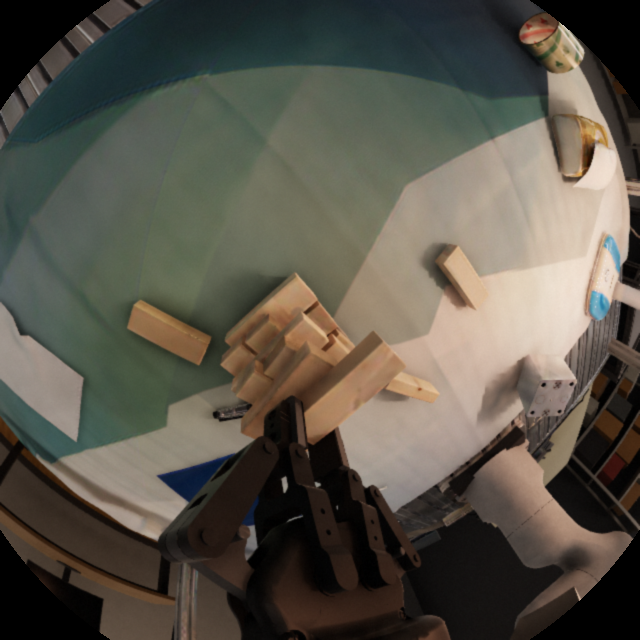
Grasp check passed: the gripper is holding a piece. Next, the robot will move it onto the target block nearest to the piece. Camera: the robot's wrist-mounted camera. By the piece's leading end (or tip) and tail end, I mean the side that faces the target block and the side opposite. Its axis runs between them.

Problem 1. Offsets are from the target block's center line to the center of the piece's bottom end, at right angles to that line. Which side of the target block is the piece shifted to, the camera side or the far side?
The camera side, 26 mm.
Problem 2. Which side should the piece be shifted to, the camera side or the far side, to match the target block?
The far side, 26 mm.
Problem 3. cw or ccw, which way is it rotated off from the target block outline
cw
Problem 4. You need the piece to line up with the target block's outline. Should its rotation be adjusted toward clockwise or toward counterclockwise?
It should be adjusted toward counterclockwise.
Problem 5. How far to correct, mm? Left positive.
17 mm
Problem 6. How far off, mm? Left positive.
-17 mm
